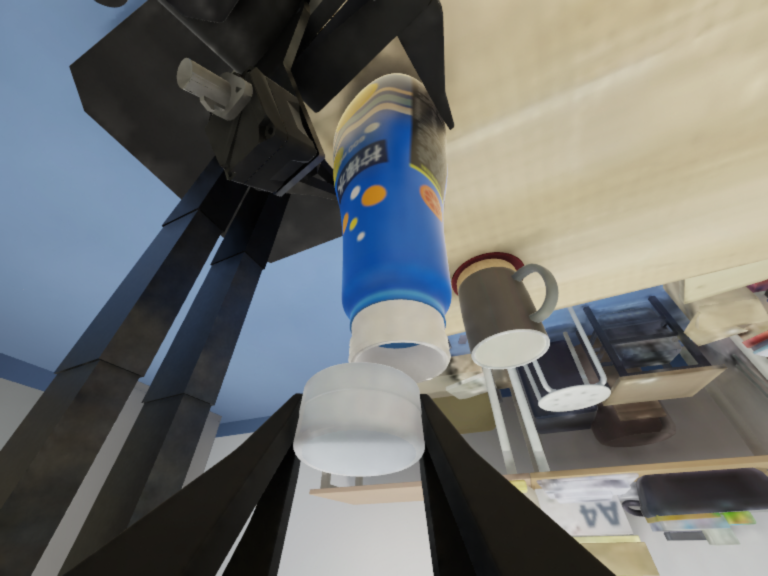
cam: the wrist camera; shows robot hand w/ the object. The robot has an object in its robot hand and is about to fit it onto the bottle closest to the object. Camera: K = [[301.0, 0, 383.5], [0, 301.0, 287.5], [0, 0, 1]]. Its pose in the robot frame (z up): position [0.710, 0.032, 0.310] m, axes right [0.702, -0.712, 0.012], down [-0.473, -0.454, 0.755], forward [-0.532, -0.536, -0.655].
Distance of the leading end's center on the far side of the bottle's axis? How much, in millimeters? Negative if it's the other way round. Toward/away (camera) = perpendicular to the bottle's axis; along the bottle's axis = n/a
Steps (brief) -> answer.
Leading end at (362, 395), bottle at (399, 365)
Gap along the axis ≈ 6.0 mm
Pushed straight on, it lands at (362, 379)
Its miss has a component of 13.6 px away from the camera
Scale that way ≈ 1.24 px/mm
Offset = 13.6 / 1.24 = 11.0 mm
So: 11.0
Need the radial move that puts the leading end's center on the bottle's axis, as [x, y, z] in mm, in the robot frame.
[17.0, -1.8, 0.0]
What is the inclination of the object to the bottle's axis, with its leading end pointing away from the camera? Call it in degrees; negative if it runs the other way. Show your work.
Leading end at (362, 395)
20 mm back along its center line: (359, 455)
If it were straight, that would be at (360, 458)
The difference has a component of 2.2 px towards the camera
At about 0.77 px/mm, that's 2.2 / 0.77 = 2.9 mm
Its rear end leans asin(2.9 / 20) = 8° that way, so its leading end points away from the camera
So: 8
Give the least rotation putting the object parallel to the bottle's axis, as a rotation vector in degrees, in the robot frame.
[6, -6, 0]
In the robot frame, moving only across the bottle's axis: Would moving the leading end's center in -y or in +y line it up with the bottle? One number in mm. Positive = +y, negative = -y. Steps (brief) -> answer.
Move right ≈ 13.1 mm, along [0.70, -0.72, 0.00]
Move away from the camera ≈ -11.0 mm, along [-0.72, -0.70, 0.00]
y: 13.1 × -0.72 + -11.0 × -0.7 = -1.7 mm
So: -1.7
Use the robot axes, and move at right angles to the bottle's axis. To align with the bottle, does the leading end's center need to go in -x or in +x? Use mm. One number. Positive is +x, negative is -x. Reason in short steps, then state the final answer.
Move right ≈ 13.1 mm, along [0.70, -0.72, 0.00]
Move away from the camera ≈ -11.0 mm, along [-0.72, -0.70, 0.00]
x: 13.1 × 0.7 + -11.0 × -0.72 = 17.1 mm
So: 17.1
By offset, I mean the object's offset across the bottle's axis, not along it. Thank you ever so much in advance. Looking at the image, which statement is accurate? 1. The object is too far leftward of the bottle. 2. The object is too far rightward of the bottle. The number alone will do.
1
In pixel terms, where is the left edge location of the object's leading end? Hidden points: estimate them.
(304, 395)
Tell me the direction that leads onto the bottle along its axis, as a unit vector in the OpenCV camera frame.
[-0.01, -0.76, 0.66]
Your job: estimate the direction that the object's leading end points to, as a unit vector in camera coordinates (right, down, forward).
[-0.01, -0.65, 0.76]
